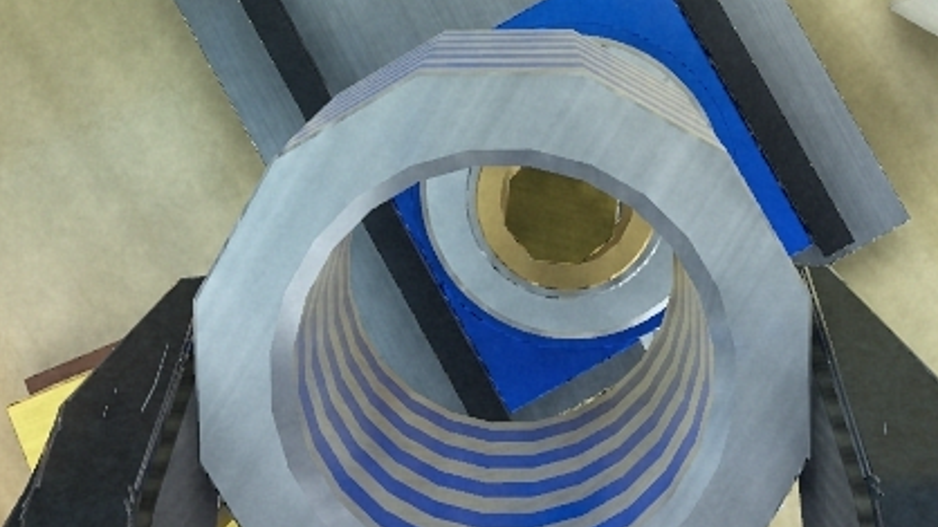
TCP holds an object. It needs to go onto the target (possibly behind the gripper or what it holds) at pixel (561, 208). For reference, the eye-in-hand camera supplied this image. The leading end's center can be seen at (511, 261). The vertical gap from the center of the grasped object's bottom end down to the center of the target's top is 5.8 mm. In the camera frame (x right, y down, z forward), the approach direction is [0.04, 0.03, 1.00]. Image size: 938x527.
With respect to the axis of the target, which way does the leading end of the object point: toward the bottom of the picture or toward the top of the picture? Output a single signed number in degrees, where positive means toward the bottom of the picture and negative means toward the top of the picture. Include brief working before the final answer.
Leading end at (511, 261)
30 mm back along its center line: (505, 334)
If it were straight, that would be at (494, 289)
The difference has a component of 45.6 px toward the bottom of the picture
At about 12.2 px/mm, that's 45.6 / 12.2 = 3.7 mm
Its back end leans asin(3.7 / 30) = 7° that way, so its leading end points toward the top of the picture
Answer: -7
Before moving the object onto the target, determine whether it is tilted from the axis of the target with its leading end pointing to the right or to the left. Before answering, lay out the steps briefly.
Leading end at (511, 261)
30 mm back along its center line: (505, 334)
If it were straight, that would be at (494, 289)
The difference has a component of 11.4 px to the right
At about 12.15 px/mm, that's 11.4 / 12.15 = 0.9 mm
Its back end leans asin(0.9 / 30) = 2° that way, so its leading end points to the left
Answer: Left
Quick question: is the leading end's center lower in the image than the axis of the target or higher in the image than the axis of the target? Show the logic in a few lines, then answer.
Leading end at (511, 261), target at (561, 208)
Gap along the axis ≈ 5.8 mm
Pushed straight on, it lands at (514, 257)
Its miss has a component of 49.0 px toward the bottom of the picture
Scale that way ≈ 9.81 px/mm
Offset = 49.0 / 9.81 = 5.0 mm
Answer: Lower
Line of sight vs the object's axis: 11°
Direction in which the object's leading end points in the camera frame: [0.00, -0.09, 1.00]
